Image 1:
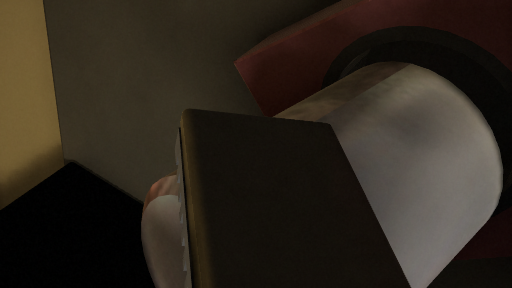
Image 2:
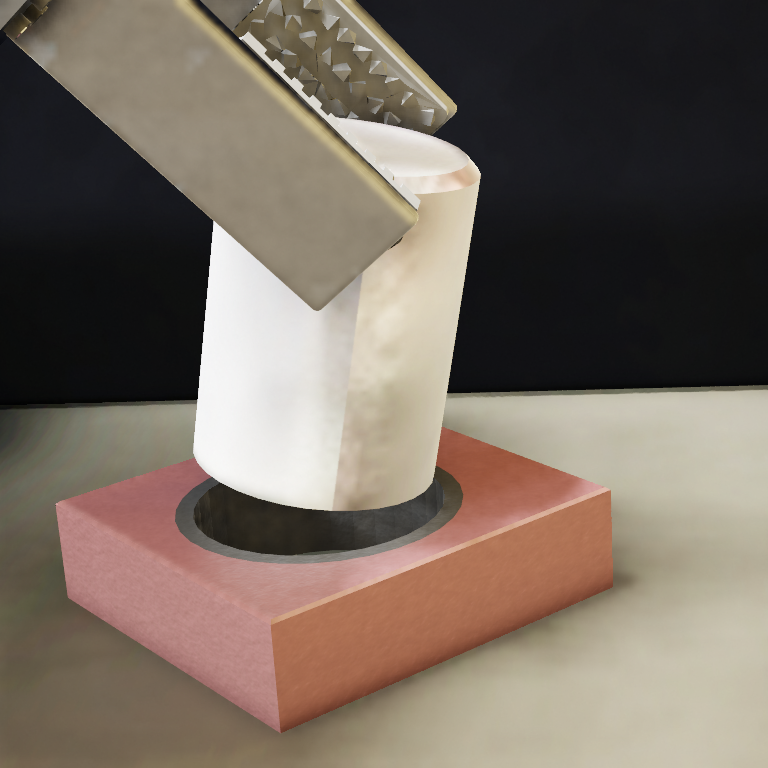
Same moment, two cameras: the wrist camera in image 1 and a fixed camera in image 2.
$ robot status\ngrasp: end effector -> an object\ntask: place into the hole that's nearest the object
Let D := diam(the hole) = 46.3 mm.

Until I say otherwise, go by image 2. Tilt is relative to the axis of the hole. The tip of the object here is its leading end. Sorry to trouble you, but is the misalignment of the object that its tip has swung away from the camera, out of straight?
Yes
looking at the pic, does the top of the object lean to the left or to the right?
right
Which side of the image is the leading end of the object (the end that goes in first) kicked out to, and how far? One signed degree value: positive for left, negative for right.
11°
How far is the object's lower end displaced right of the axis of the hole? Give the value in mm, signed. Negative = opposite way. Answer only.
0
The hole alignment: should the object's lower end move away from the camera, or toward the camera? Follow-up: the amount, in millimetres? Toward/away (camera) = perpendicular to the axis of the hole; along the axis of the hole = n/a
Toward, 1 mm
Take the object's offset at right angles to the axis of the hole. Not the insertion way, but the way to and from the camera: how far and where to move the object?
1 mm closer to the camera
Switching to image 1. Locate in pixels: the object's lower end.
(408, 152)
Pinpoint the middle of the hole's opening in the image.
(418, 132)
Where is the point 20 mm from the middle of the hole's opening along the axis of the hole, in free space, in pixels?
(385, 178)
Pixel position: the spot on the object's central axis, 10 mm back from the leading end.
(384, 171)
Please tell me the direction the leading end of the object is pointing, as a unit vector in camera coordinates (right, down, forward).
[0.69, -0.41, 0.60]
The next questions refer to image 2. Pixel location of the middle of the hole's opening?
(319, 502)
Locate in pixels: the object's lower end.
(313, 463)
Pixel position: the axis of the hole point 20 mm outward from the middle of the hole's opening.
(310, 400)
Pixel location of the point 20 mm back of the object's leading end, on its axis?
(326, 362)
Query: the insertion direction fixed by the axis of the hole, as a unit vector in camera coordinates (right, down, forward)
[0.06, 0.94, 0.33]
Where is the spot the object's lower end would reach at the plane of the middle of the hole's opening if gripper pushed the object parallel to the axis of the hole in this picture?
(316, 500)
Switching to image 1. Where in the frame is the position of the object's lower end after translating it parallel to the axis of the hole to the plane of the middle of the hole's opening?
(420, 137)
